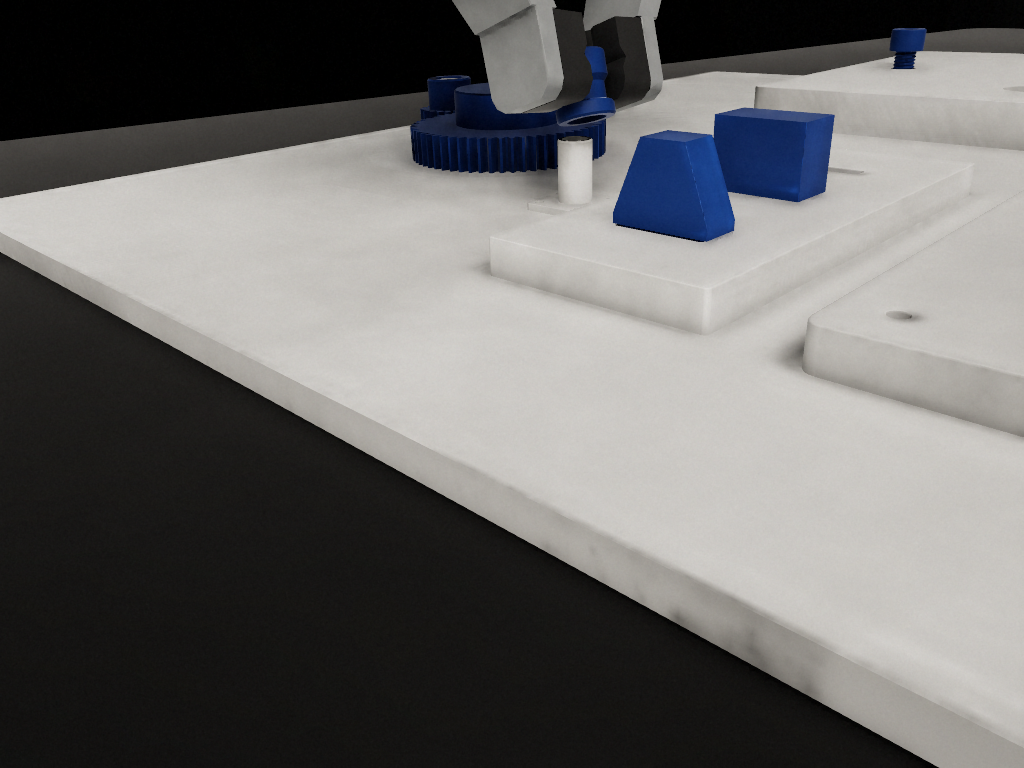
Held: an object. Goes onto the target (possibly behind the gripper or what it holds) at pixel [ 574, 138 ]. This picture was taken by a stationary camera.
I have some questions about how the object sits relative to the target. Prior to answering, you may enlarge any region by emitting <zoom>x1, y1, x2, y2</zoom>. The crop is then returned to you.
<zoom>540, 80, 650, 190</zoom>
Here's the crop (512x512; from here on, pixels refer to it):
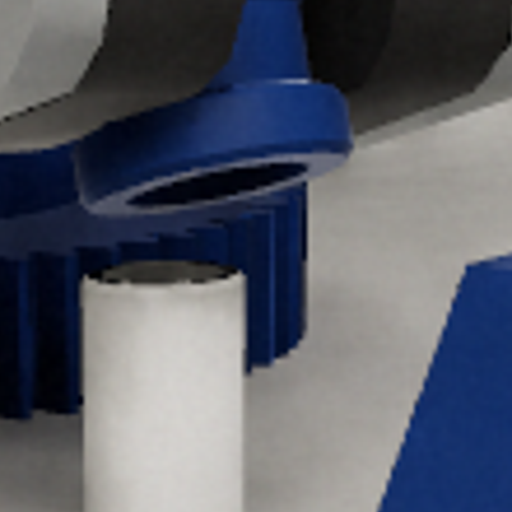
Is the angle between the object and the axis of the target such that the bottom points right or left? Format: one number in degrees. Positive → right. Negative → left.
9
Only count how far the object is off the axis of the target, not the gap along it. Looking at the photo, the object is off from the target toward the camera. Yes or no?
Yes
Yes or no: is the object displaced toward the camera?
Yes
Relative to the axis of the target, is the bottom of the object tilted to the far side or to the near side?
near side
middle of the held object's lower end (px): (217, 185)
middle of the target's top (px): (162, 273)
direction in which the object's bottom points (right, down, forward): [0.18, 0.97, 0.14]
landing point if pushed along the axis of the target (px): (217, 286)
